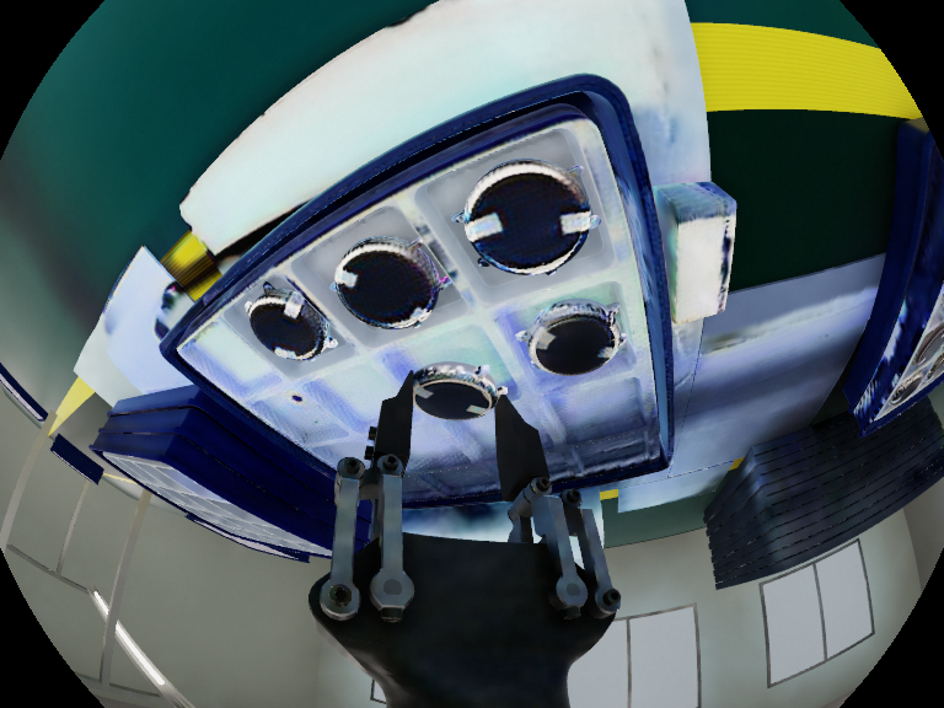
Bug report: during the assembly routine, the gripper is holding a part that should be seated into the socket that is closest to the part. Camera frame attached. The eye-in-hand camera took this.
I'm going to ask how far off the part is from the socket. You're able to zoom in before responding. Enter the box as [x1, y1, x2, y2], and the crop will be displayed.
[340, 240, 590, 490]
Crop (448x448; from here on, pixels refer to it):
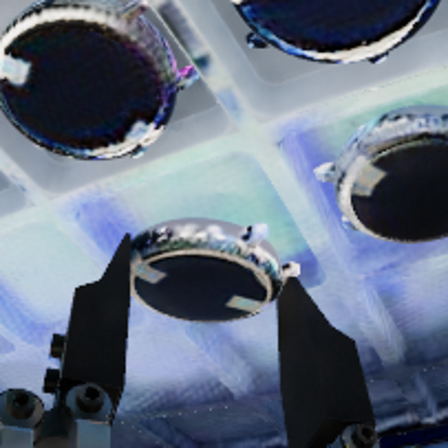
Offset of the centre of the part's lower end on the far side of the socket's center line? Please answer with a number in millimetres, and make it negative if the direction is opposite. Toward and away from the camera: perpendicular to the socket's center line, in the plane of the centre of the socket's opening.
0.0
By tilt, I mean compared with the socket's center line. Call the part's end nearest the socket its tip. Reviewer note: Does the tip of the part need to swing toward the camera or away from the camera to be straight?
The tip needs to swing 5° away from the camera.
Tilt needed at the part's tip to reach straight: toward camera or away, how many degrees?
Away, 5°
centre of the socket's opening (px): [202, 249]
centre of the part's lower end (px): [203, 255]
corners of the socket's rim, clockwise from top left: [60, 209], [249, 147], [333, 284], [170, 320]
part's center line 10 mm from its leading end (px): [201, 285]
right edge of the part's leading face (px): [275, 261]
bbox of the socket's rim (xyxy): [60, 147, 333, 320]
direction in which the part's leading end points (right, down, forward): [0.04, -0.79, 0.61]
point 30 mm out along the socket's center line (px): [193, 338]
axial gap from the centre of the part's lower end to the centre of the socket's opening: 2.2 mm
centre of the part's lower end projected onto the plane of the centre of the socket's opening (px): [204, 249]
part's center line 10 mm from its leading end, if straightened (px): [200, 283]
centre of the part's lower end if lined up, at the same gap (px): [202, 255]
